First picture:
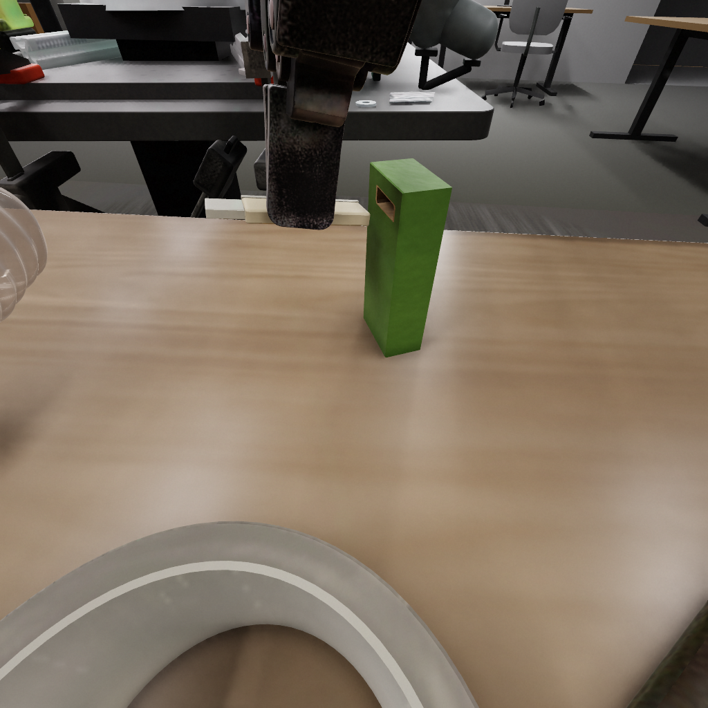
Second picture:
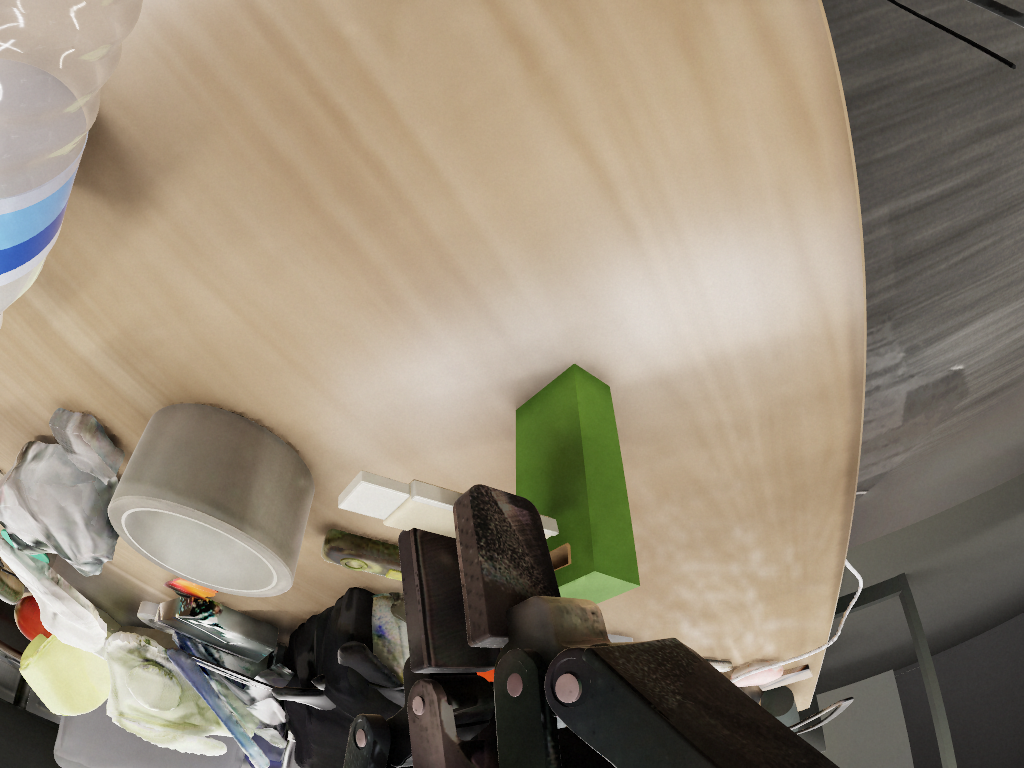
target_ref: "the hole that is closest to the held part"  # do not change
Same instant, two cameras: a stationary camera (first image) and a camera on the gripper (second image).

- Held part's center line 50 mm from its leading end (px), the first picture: (223, 208)
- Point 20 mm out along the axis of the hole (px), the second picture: (490, 543)
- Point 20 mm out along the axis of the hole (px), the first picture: (332, 209)
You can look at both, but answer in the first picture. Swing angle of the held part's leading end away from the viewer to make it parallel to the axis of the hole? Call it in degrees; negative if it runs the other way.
-2.9
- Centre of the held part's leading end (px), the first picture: (363, 212)
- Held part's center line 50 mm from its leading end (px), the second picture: (371, 496)
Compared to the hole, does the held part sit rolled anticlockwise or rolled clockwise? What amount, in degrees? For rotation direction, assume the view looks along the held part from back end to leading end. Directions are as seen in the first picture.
Anticlockwise, 5.7°
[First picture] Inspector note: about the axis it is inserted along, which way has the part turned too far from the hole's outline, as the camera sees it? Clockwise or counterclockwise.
counterclockwise
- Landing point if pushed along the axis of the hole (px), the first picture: (380, 210)
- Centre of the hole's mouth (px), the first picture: (384, 203)
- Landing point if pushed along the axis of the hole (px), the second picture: (556, 544)
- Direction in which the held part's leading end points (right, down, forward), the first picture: [0.94, -0.10, 0.33]
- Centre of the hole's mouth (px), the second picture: (547, 563)
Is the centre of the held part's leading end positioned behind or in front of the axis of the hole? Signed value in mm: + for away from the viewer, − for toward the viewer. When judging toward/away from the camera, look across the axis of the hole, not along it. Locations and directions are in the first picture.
5.5
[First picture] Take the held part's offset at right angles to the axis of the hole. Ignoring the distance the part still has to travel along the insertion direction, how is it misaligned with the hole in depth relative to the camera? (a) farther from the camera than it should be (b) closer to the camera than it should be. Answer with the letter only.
a
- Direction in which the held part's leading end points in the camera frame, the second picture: [0.76, 0.34, 0.56]
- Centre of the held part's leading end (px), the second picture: (538, 538)
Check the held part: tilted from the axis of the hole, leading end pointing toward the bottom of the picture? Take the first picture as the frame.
Yes
